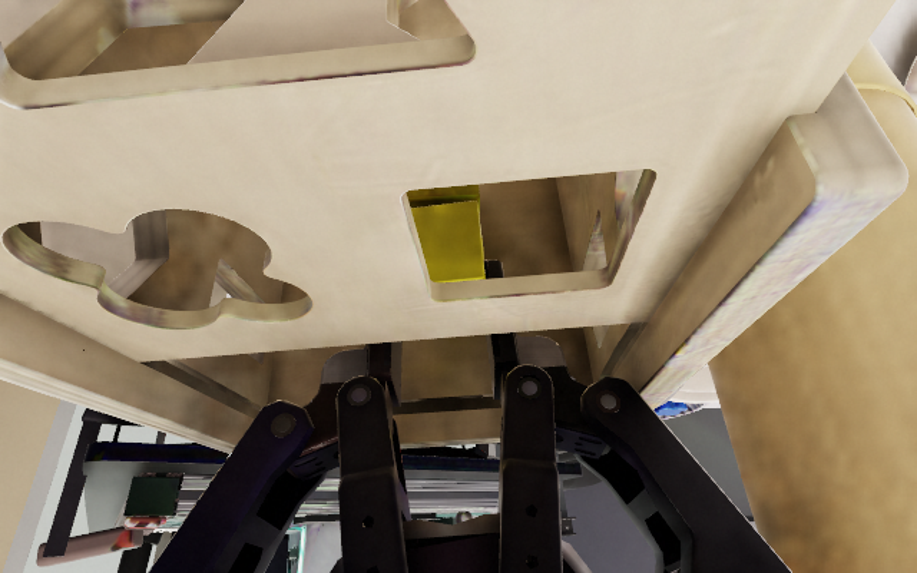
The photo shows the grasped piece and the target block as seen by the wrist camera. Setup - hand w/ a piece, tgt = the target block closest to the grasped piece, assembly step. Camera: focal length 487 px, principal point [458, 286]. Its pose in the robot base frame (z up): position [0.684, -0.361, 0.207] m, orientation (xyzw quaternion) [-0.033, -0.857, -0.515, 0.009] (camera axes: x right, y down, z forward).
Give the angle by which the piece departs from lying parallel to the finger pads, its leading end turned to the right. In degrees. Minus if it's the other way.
0
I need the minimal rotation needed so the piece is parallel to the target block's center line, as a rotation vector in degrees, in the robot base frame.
[0, 1, 0]
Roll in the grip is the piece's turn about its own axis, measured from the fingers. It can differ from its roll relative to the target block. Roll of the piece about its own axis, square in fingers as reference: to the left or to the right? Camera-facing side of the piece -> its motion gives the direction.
left
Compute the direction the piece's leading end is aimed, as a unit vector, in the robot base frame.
[0.01, 0.01, -1.00]
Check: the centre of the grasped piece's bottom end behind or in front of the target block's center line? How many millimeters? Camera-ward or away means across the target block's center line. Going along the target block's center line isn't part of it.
in front, 4.0 mm
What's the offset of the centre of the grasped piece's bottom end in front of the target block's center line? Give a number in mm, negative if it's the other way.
4.0
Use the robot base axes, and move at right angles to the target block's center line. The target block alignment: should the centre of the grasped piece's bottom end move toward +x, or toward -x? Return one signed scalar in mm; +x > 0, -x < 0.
0.0
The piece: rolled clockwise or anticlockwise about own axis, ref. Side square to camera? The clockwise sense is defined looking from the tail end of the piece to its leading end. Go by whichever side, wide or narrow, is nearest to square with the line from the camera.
anticlockwise
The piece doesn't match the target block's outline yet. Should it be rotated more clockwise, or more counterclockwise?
It should be rotated more clockwise.
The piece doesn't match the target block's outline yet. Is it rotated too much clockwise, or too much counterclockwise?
It's rotated too much counterclockwise.
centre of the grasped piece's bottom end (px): [437, 231]
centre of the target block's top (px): [437, 224]
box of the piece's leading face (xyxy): [383, 199, 483, 258]
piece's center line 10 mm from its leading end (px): [438, 256]
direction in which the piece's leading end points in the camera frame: [-0.06, -0.88, 0.48]
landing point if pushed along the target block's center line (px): [436, 217]
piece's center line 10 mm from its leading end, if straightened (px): [438, 257]
